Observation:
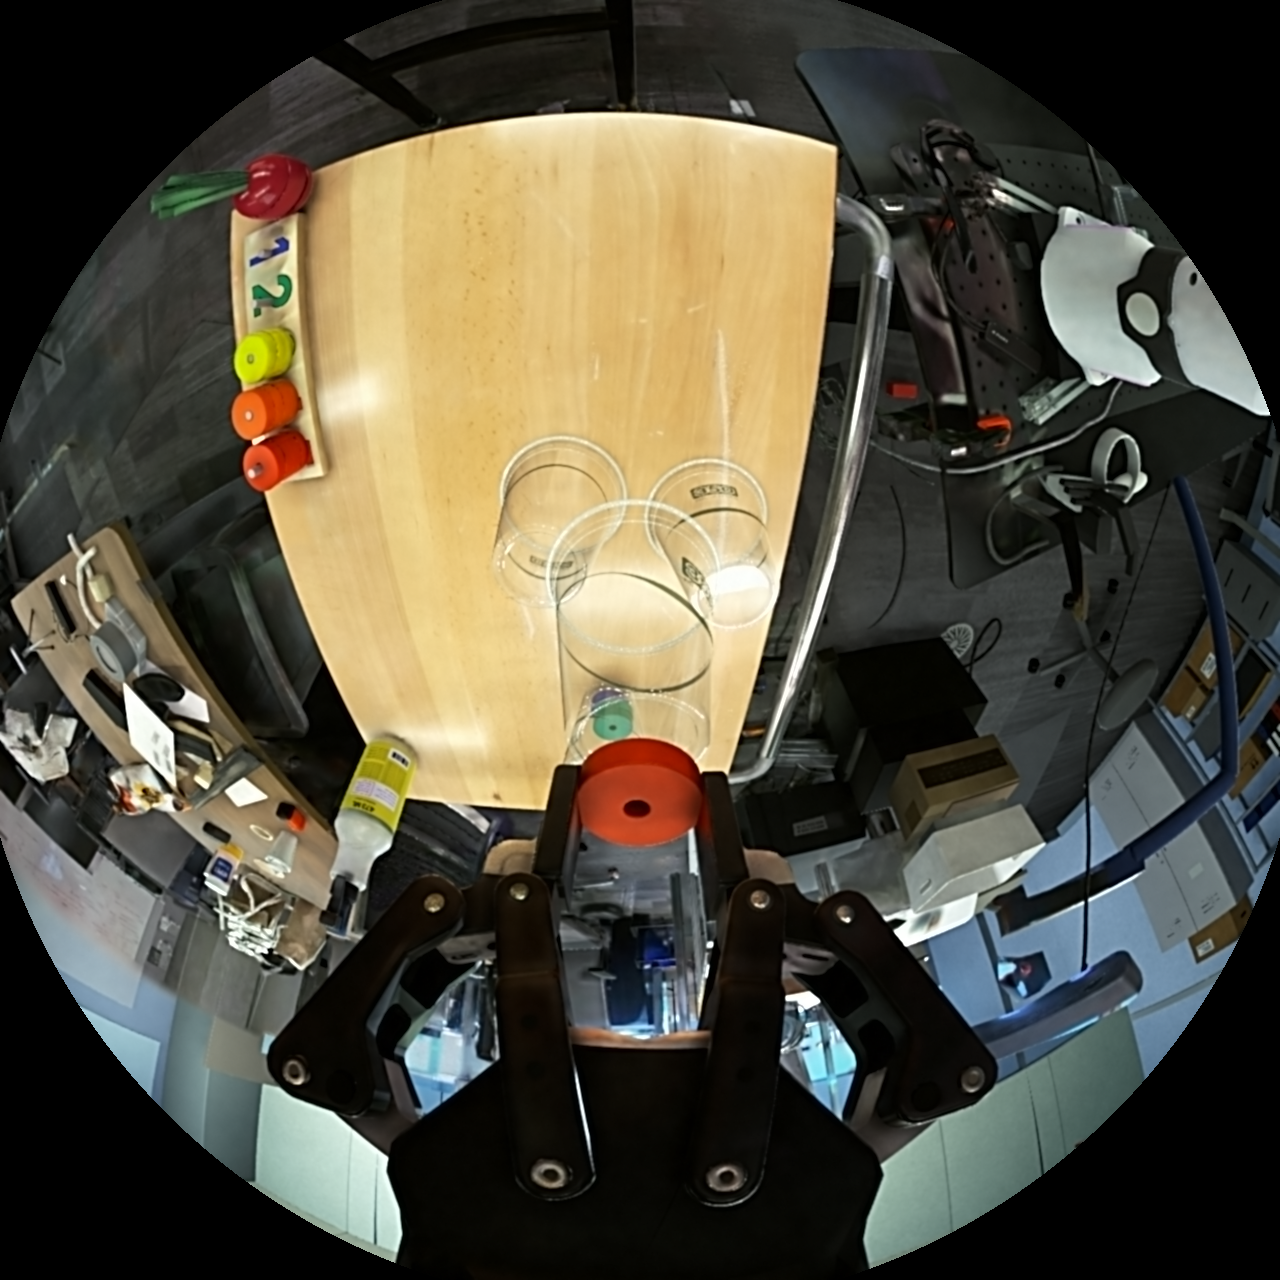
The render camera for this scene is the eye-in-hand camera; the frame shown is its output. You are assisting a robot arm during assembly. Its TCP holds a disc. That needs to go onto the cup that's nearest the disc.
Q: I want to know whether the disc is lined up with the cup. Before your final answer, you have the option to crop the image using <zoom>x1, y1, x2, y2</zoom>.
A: <zoom>480, 600, 740, 860</zoom>
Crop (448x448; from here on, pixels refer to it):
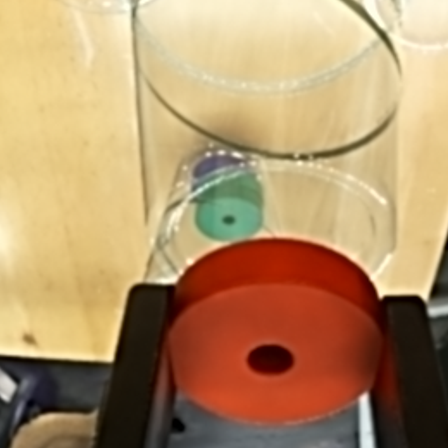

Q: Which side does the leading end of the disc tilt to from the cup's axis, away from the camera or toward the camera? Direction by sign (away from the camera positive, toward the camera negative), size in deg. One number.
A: 9

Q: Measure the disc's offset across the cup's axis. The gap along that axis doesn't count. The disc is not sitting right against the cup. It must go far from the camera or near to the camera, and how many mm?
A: Far from the camera, by 10 mm.

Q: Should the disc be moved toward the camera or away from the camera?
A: away from the camera

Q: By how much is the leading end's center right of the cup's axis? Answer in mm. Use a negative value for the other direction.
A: 0
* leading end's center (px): (274, 315)
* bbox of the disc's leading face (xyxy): [167, 235, 381, 381]
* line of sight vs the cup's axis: 50°
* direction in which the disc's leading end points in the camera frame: [0.00, -0.48, 0.88]
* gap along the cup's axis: 27 mm
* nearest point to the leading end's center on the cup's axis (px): (276, 347)
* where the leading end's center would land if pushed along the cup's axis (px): (270, 202)
